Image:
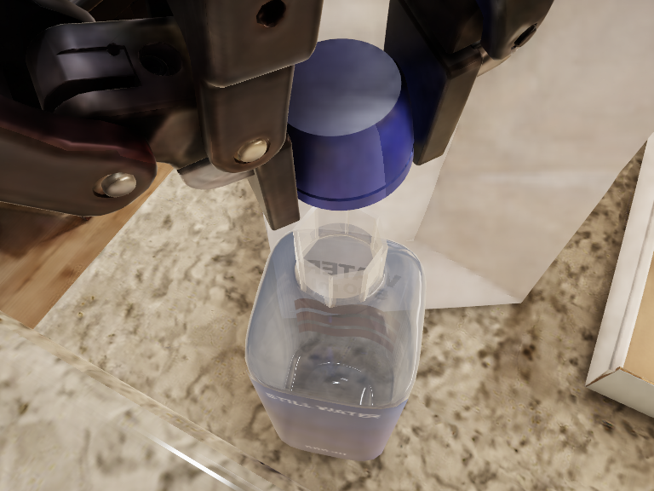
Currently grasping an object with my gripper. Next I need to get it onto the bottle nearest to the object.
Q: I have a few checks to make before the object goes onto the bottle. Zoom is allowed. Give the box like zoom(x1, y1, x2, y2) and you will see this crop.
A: zoom(220, 30, 510, 320)
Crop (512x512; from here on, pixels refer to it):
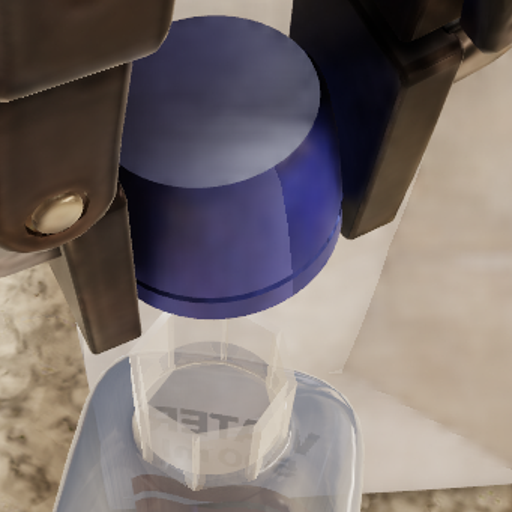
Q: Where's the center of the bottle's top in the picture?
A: (211, 367)
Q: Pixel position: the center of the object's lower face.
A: (218, 218)
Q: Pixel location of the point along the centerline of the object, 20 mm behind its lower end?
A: (205, 106)
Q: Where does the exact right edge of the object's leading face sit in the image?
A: (341, 215)
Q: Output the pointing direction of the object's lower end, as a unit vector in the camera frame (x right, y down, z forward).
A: [0.10, 0.46, 0.88]
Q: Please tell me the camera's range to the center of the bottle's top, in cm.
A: 14.2 cm
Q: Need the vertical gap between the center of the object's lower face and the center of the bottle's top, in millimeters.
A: 28.9 mm
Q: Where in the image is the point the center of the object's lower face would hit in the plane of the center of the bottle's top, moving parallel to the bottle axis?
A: (213, 342)
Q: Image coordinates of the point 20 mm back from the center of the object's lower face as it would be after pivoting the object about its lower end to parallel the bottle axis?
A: (222, 98)
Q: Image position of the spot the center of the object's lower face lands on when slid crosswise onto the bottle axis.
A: (215, 247)
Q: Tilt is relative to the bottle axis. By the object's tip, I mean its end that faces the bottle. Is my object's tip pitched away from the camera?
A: Yes.
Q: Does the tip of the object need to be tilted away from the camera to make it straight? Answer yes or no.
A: no
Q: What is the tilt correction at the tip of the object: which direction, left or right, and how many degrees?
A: Left, 5°
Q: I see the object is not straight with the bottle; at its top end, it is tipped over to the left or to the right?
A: It is tipped to the left.
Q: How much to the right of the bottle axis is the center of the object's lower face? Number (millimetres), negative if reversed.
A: 0.1
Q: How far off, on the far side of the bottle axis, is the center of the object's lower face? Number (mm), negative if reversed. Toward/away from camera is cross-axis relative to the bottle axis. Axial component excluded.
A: 4.7
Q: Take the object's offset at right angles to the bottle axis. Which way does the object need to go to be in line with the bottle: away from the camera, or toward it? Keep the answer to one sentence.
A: It needs to go toward the camera.
